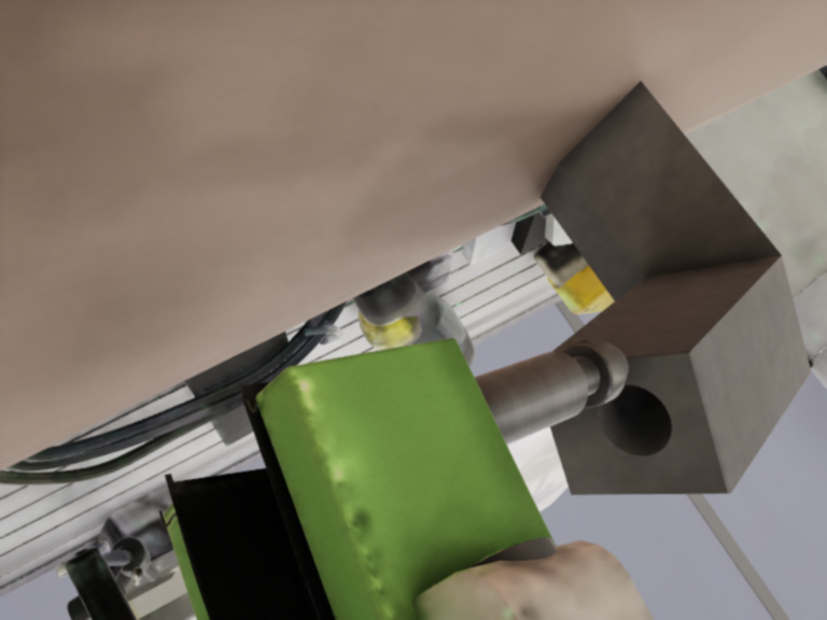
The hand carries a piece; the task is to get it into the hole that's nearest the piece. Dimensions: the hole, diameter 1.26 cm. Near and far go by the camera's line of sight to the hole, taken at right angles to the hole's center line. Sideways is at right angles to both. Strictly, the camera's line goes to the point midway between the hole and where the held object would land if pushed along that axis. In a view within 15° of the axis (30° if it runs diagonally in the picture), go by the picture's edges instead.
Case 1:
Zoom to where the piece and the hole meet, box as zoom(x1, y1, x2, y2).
zoom(430, 230, 770, 570)
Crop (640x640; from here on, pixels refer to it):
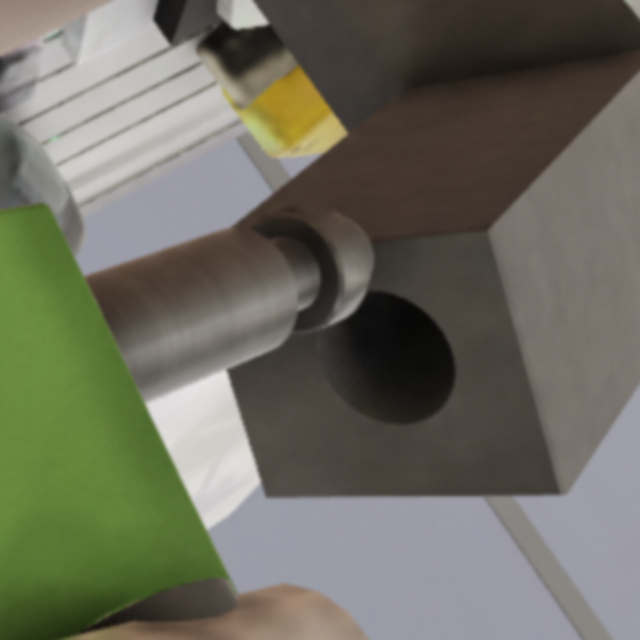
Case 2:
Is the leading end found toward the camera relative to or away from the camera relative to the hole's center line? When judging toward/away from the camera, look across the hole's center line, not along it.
Toward
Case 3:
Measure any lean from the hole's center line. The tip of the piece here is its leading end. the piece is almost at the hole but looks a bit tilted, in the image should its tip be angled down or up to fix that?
its tip should be angled up.
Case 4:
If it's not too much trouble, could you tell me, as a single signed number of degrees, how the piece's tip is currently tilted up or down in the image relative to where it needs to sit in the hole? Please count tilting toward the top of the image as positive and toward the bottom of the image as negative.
-12°
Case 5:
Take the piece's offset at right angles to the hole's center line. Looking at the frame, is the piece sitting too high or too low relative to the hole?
Too high
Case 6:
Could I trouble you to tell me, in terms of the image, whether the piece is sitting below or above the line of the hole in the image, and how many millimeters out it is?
Above, 9 mm
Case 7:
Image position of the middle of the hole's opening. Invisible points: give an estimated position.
[384, 358]
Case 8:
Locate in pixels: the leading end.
[342, 253]
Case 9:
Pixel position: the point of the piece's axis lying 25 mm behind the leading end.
[153, 325]
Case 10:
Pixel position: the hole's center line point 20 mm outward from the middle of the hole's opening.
[284, 465]
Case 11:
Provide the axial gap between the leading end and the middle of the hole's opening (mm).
5 mm
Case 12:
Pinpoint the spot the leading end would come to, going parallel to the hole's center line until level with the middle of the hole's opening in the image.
[365, 231]
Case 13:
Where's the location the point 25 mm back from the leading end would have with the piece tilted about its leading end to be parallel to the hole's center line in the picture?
[200, 382]
